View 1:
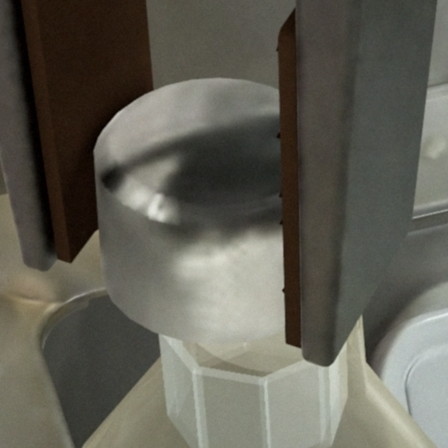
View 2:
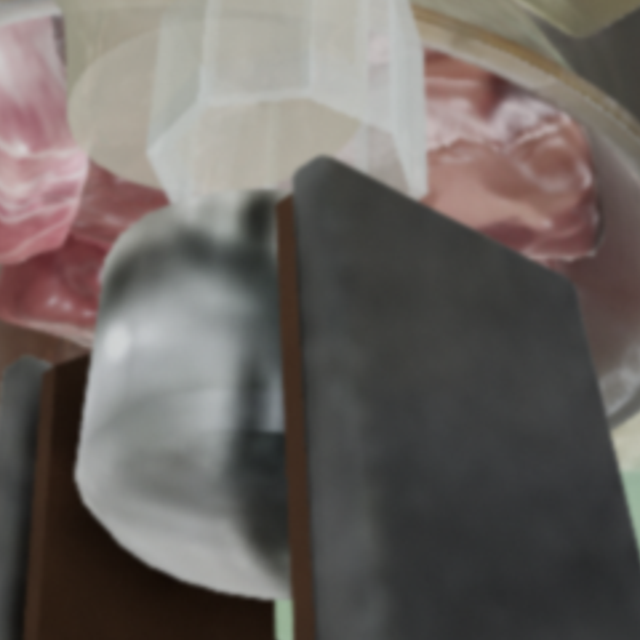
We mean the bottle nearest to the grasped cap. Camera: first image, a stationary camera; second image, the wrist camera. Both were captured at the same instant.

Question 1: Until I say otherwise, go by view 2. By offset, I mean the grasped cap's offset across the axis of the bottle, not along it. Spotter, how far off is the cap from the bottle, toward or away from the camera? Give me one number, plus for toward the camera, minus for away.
-4.1 mm
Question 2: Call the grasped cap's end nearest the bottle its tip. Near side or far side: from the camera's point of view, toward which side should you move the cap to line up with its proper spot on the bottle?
Near side
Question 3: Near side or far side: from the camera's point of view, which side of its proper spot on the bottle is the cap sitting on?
Far side
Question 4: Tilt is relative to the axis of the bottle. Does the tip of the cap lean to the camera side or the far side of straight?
It leans to the far side, by 2°.
